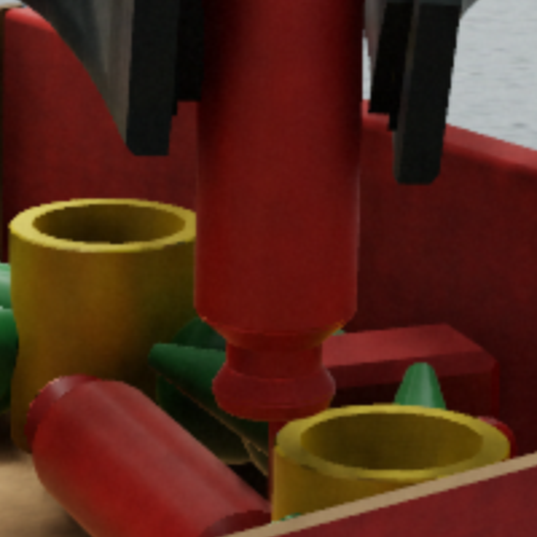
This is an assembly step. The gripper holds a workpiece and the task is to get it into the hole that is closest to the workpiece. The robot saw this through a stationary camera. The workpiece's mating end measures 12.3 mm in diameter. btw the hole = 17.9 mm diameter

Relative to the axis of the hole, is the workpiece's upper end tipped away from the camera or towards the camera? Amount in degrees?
0°
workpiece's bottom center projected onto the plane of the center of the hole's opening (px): (272, 453)
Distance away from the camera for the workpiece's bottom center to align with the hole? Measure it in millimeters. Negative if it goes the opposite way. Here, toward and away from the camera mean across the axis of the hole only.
+4.5
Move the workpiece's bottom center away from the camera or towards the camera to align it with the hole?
away
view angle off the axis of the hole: 71°
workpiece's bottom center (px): (273, 405)
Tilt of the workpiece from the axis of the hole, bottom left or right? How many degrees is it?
0°
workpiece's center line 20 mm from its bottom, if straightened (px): (276, 211)
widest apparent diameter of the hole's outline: 182 px
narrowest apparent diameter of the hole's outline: 58 px
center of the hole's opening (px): (392, 440)
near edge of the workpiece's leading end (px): (272, 424)
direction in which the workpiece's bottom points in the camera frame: [-0.05, 0.96, 0.28]
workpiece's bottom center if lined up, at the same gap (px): (393, 393)
